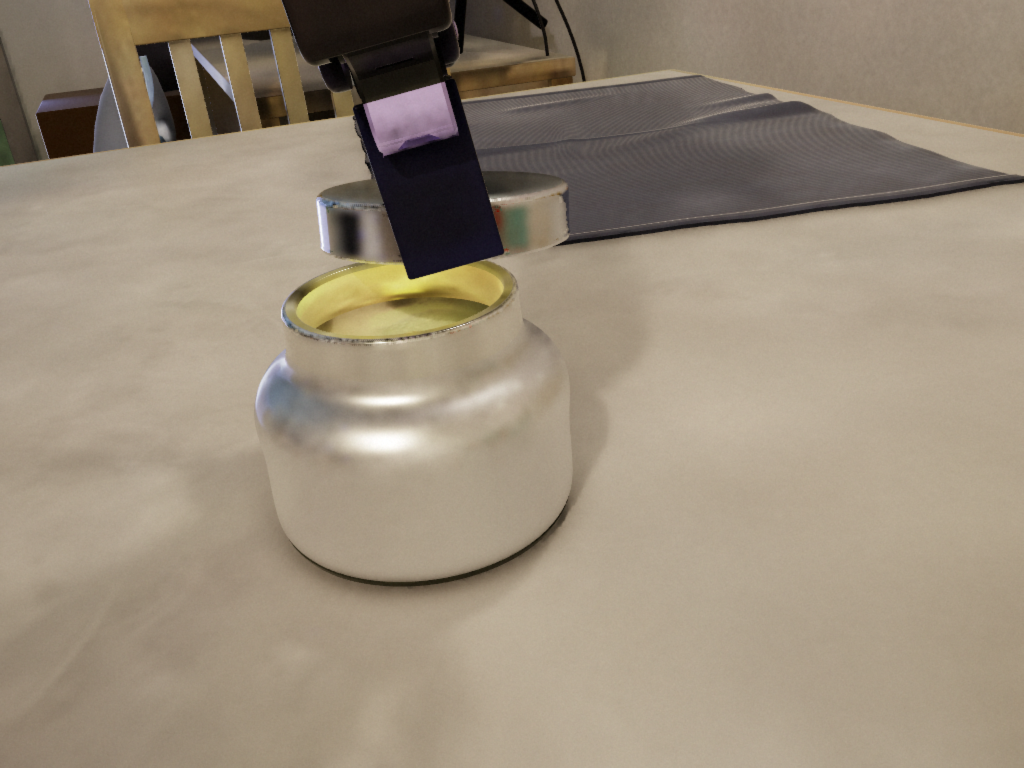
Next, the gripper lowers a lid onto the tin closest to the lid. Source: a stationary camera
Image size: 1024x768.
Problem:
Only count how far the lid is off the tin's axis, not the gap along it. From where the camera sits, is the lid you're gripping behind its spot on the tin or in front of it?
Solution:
Behind

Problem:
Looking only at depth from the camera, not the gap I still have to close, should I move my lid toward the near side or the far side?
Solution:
Toward the near side.

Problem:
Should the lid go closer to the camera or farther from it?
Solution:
Closer

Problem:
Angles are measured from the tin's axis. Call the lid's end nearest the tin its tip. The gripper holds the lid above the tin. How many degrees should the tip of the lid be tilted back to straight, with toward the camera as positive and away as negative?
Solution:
-7°

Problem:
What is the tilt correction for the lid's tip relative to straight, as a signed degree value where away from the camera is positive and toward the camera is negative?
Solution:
+7°

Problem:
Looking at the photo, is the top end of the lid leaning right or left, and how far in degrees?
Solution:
Right, 2°

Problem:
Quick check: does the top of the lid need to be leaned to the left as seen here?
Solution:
Yes.

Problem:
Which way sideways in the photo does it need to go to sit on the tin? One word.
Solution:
left
